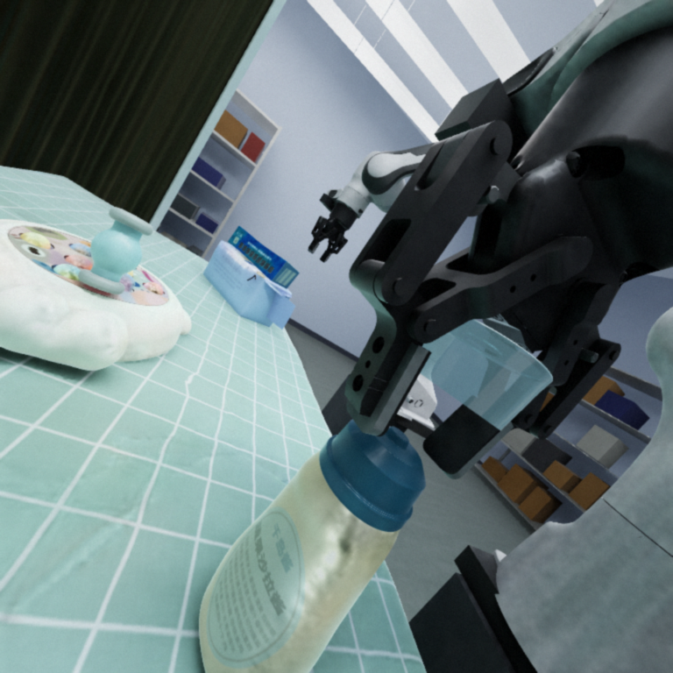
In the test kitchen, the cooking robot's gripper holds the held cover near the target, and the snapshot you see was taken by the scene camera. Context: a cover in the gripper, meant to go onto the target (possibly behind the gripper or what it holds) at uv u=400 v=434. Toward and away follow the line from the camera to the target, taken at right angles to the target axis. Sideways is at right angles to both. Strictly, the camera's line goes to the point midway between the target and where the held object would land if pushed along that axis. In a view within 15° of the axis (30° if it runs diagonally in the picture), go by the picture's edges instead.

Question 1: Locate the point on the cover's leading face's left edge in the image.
(400, 359)
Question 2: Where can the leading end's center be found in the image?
(446, 392)
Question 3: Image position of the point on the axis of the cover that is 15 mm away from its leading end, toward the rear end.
(468, 363)
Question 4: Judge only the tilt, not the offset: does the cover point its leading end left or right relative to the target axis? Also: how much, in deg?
2 deg right
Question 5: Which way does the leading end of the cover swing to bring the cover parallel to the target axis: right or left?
Left
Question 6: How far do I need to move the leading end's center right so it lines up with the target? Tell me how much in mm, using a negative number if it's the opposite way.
-4
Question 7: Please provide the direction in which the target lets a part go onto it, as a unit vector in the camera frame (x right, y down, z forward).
[-0.58, 0.80, 0.16]
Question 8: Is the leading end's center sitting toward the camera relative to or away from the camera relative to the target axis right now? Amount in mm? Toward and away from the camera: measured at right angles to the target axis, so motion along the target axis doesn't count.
3 mm toward
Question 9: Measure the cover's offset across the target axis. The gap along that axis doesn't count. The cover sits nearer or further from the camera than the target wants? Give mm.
Nearer, 3 mm.
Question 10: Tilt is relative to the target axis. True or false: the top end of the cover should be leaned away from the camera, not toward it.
False
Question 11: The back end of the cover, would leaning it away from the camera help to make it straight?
No
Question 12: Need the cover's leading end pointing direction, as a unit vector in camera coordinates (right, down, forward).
[-0.58, 0.81, 0.06]
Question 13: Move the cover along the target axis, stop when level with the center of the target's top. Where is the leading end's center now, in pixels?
(406, 441)
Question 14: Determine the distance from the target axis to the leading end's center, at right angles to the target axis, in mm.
5
